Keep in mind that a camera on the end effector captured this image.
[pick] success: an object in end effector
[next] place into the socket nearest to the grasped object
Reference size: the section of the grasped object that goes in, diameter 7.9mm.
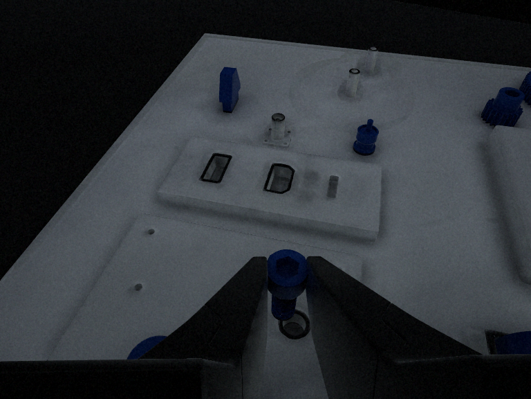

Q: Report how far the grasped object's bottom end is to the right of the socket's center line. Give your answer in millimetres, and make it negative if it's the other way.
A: -4.5

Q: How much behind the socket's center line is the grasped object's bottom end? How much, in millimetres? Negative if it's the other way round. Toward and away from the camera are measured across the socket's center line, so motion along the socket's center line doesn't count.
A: -6.9

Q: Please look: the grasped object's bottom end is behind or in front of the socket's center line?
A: In front
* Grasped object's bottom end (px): (283, 310)
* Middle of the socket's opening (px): (294, 323)
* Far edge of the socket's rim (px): (295, 312)
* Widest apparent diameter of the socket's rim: 23 px
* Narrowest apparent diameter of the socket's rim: 22 px
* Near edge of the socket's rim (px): (293, 335)
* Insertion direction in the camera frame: [0.00, 0.68, 0.73]
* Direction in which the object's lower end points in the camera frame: [-0.01, 0.66, 0.75]
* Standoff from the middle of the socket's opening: 24.1 mm
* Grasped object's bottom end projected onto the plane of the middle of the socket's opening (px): (280, 339)
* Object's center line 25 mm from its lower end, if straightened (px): (286, 270)
